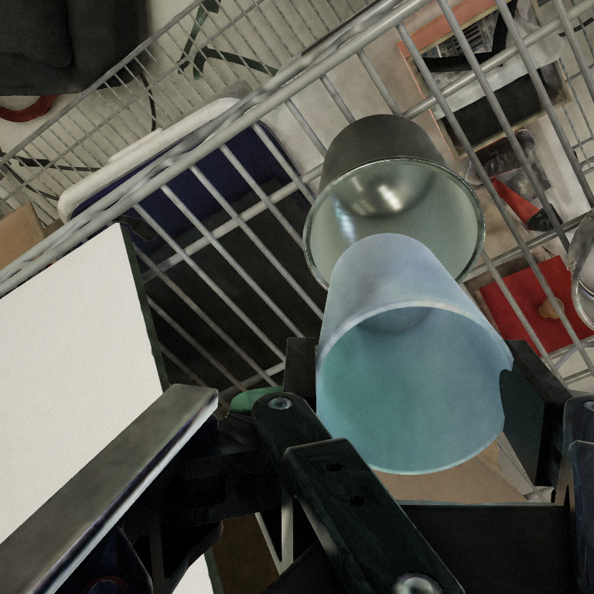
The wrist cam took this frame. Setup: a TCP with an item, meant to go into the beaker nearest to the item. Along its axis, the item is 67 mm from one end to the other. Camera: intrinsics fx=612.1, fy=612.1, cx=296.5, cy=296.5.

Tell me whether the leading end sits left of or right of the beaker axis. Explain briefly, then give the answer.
Leading end at [385, 284], beaker at [393, 242]
Gap along the axis ≈ 39.1 mm
Pushed straight in, it lands at [377, 226]
Its miss has a component of 13.4 px left
Scale that way ≈ 2.48 px/mm
Offset = 13.4 / 2.48 = 5.4 mm
Answer: Left
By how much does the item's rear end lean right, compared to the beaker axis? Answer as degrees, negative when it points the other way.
+3
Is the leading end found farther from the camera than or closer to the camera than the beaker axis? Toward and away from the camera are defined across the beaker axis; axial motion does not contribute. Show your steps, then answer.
Leading end at [385, 284], beaker at [393, 242]
Gap along the axis ≈ 39.1 mm
Pushed straight in, it lands at [377, 226]
Its miss has a component of 18.0 px closer to the camera
Scale that way ≈ 2.07 px/mm
Offset = 18.0 / 2.07 = 8.7 mm
Answer: Closer
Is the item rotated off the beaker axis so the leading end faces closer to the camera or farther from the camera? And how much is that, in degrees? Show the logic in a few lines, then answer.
Leading end at [385, 284]
50 mm back along its center line: [404, 356]
If it were straight, that would be at [401, 388]
The difference has a component of 27.4 px closer to the camera
At about 2.48 px/mm, that's 27.4 / 2.48 = 11.0 mm
Its rear end leans asin(11.0 / 50) = 13° that way, so its leading end points farther from the camera
Answer: Farther, 13 deg
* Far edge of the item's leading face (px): [394, 333]
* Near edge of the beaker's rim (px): [380, 163]
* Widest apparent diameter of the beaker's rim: 177 px
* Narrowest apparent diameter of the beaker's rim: 146 px
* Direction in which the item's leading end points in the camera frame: [0.03, -0.42, 0.91]
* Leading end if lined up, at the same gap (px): [404, 301]
